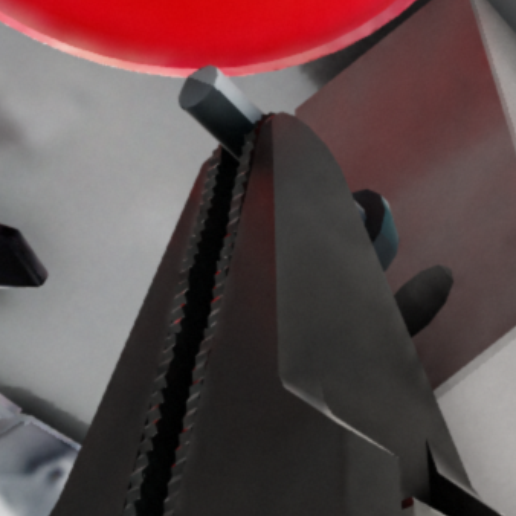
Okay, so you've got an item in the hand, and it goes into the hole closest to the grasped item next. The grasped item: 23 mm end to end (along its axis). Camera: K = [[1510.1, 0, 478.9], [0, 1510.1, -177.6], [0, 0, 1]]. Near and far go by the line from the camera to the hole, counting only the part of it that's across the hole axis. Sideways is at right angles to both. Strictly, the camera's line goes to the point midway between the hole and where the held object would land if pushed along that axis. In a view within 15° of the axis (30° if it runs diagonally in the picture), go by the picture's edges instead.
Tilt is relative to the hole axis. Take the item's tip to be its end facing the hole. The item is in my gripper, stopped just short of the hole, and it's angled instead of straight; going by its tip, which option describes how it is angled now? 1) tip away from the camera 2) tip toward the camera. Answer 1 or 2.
1
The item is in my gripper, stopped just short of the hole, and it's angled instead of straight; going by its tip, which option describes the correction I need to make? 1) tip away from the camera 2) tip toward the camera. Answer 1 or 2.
2
